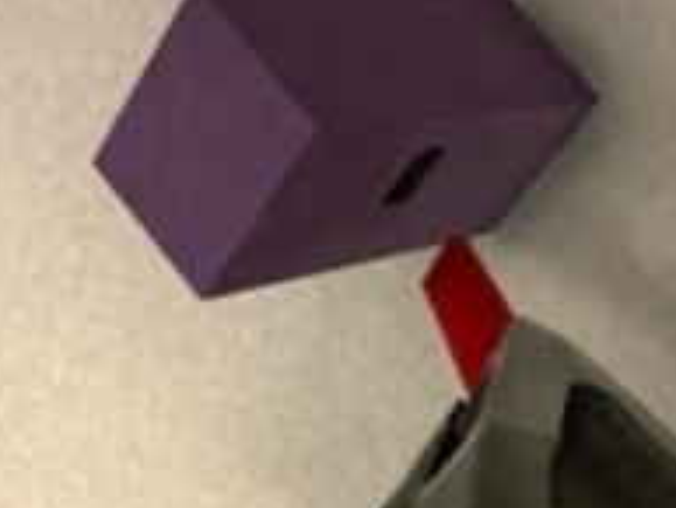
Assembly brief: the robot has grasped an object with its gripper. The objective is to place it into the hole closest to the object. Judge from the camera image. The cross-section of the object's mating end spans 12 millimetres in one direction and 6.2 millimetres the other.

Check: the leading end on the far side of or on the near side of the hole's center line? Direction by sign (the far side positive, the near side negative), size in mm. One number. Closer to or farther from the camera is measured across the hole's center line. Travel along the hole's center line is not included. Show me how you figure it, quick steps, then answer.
Leading end at (441, 259), hole at (413, 176)
Gap along the axis ≈ 12.2 mm
Pushed straight in, it lands at (397, 205)
Its miss has a component of 11.5 px to the far side
Scale that way ≈ 2.2 px/mm
Offset = 11.5 / 2.2 = 5.2 mm
Answer: 5.2
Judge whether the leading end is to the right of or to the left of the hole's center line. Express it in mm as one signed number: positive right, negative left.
-5.2
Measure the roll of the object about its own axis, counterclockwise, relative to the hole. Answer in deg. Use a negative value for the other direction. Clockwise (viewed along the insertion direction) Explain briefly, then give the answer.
Across its leading end, its midline runs from (425, 285) to (458, 231)
Matched to the hole, that would run from (424, 285) to (459, 231)
So it's rolled about 2° counterclockwise
Answer: 2
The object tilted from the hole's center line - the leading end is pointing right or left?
Right
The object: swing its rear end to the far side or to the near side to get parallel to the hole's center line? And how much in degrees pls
25° to the far side
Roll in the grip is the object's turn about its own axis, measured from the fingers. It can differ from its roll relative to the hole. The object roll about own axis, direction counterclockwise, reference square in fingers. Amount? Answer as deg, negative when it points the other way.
4
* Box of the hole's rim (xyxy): [382, 145, 444, 206]
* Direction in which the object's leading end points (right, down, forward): [-0.39, -0.72, 0.57]
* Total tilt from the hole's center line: 26°
